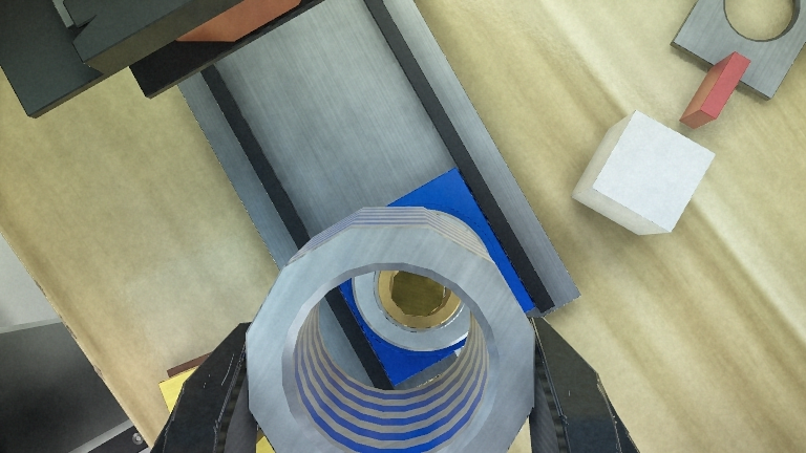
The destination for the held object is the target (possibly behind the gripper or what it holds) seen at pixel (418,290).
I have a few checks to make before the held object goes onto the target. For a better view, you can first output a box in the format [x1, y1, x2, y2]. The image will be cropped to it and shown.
[200, 103, 550, 453]
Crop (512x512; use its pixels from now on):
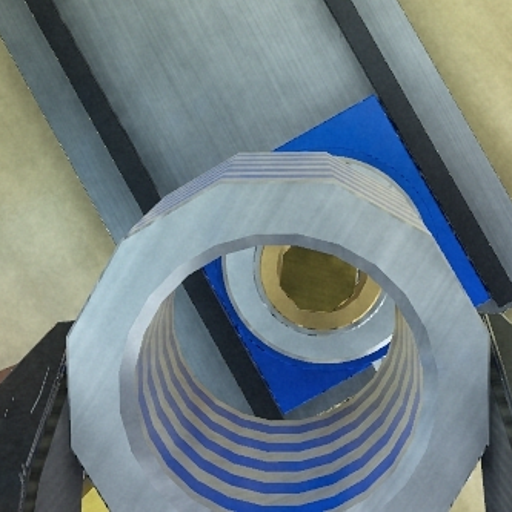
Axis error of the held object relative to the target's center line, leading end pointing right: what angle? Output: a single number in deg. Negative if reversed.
-2
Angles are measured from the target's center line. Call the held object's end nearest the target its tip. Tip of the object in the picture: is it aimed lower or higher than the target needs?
higher
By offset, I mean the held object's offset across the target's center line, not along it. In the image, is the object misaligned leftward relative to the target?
Yes
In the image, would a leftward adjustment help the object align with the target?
No
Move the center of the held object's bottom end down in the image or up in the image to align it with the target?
Up
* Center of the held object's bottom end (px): (284, 310)
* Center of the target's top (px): (318, 274)
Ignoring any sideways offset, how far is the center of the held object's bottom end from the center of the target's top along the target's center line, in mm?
Unclear when looking along the axis: roughly 0 to 13 mm. A look from the side would help.
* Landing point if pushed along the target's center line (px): (286, 307)
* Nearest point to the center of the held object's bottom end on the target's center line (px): (317, 276)
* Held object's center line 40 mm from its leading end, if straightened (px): (267, 337)
